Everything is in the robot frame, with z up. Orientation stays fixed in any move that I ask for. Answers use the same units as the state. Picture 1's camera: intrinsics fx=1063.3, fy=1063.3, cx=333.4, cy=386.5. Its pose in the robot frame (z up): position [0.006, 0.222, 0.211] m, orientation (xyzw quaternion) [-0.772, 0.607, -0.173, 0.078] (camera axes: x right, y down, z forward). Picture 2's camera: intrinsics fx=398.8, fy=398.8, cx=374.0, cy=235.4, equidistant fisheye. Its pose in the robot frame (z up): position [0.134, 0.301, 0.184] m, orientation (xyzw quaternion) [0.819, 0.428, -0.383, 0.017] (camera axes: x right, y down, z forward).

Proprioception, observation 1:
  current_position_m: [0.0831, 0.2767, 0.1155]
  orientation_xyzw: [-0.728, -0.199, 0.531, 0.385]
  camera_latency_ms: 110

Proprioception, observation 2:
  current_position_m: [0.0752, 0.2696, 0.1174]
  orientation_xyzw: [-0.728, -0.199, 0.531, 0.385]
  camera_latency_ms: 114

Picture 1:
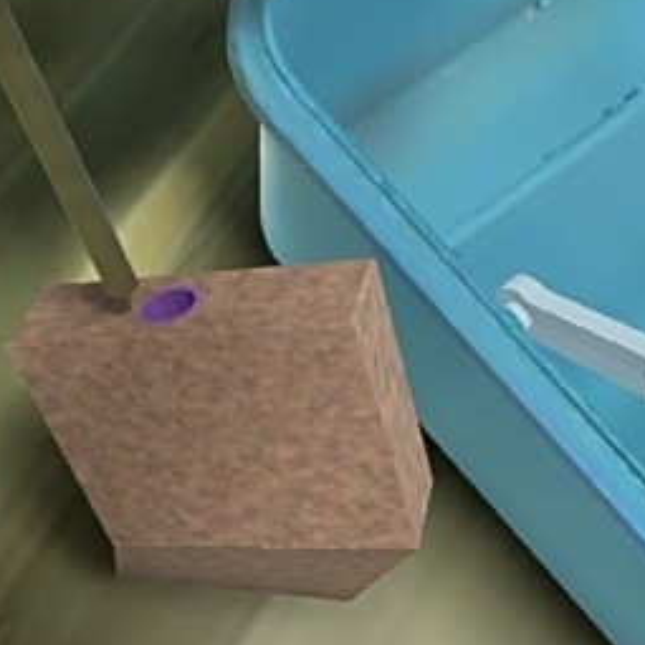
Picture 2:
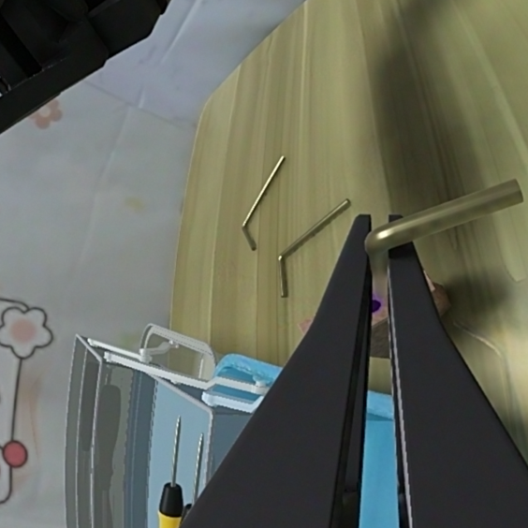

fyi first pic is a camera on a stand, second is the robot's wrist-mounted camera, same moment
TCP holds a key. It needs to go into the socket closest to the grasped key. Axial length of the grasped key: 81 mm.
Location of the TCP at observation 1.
[0.0831, 0.2767, 0.1155]

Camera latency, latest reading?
114 ms
